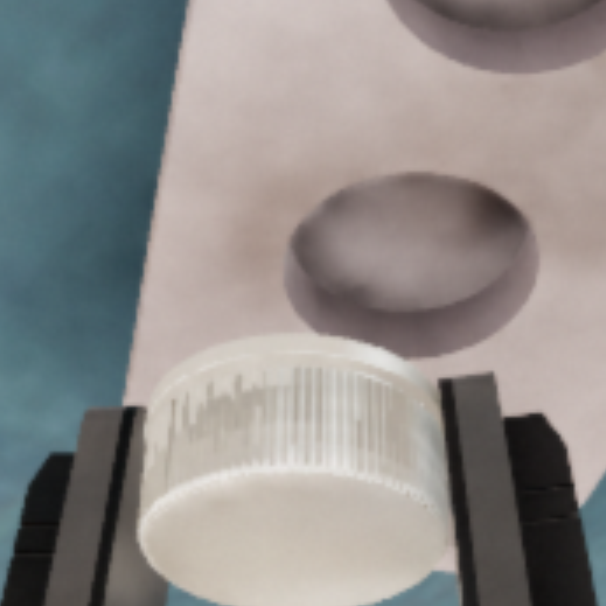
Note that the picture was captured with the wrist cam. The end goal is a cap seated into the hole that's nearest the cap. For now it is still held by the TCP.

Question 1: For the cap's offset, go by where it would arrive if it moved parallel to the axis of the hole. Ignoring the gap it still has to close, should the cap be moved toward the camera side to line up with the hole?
No
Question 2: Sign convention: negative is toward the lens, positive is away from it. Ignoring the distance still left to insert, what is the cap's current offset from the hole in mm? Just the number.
-2.8
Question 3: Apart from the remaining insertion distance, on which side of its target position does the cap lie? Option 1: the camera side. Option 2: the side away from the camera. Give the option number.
1
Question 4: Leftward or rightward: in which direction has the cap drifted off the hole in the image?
Leftward
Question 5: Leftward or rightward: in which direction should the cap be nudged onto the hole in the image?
Rightward
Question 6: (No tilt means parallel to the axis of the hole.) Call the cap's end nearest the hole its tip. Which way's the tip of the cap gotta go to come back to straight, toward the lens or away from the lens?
Away
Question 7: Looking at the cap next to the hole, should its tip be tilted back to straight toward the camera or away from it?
Its tip should be tilted back away from the camera.
